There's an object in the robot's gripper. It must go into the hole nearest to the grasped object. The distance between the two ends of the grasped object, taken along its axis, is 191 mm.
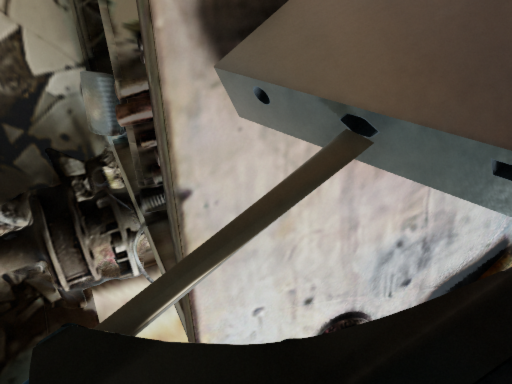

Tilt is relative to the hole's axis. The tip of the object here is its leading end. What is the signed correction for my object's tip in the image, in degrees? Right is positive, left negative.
-7°
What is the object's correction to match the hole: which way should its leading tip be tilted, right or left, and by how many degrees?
Left, 7 degrees
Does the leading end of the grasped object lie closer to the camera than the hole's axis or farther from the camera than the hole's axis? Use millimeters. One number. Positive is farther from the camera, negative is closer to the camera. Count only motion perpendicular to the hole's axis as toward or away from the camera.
+0.1
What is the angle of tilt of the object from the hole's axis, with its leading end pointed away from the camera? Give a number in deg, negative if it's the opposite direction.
-4
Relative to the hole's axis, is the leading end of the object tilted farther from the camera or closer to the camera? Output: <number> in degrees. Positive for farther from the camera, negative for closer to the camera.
-4
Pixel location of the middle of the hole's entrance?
(358, 125)
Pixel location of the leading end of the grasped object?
(359, 135)
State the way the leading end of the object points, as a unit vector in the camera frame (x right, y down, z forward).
[0.77, -0.60, 0.22]
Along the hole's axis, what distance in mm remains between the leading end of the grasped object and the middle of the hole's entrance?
2.3 mm
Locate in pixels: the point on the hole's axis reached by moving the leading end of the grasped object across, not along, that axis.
(354, 130)
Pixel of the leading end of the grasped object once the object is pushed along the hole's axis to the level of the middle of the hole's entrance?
(364, 130)
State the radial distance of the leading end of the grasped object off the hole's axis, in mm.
2.5 mm
